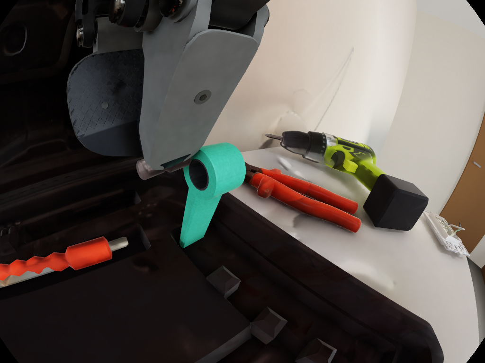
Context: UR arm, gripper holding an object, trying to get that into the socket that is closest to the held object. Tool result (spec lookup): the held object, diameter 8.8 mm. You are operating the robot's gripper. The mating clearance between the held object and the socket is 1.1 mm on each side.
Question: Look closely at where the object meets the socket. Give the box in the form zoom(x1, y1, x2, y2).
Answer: zoom(110, 100, 230, 220)
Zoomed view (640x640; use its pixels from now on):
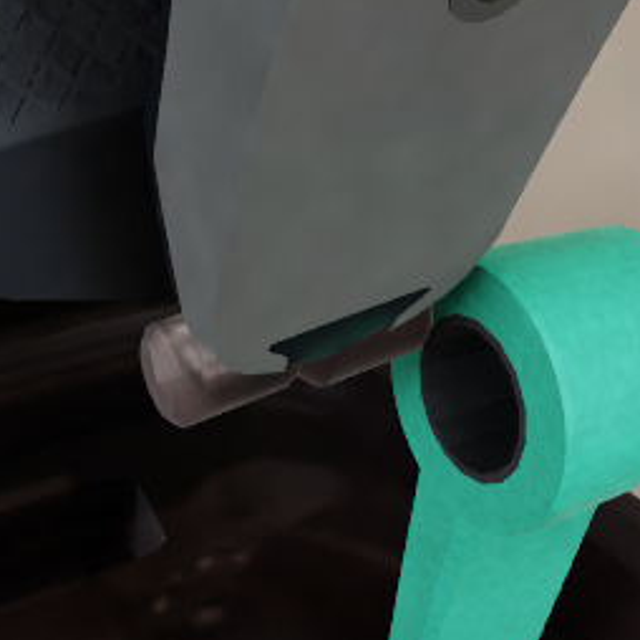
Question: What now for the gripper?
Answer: Tilt the object's back end 5° toward the top of the picture and 3° nearer to the camera, pivoting on its leading end. Move the object 9 mm toward the bottom of the picture and 3 mm nearer to the camera. Then push it straight in.
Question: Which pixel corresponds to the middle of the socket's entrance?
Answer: x=469, y=400
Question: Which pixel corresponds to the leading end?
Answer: x=406, y=290
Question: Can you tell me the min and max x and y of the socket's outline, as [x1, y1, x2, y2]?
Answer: [425, 325, 519, 474]
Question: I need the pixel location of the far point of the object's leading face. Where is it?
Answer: x=379, y=300
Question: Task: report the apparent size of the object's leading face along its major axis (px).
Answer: 120
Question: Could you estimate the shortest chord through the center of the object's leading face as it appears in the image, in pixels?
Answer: 59
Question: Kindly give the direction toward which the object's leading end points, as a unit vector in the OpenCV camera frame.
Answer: [0.66, -0.35, 0.67]
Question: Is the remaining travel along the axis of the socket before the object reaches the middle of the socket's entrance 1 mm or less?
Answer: Yes
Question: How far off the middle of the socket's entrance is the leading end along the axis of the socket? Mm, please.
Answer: 1 mm
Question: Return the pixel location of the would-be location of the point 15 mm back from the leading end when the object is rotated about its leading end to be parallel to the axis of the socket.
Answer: x=223, y=334
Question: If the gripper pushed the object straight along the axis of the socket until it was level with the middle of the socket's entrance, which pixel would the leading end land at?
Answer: x=415, y=288
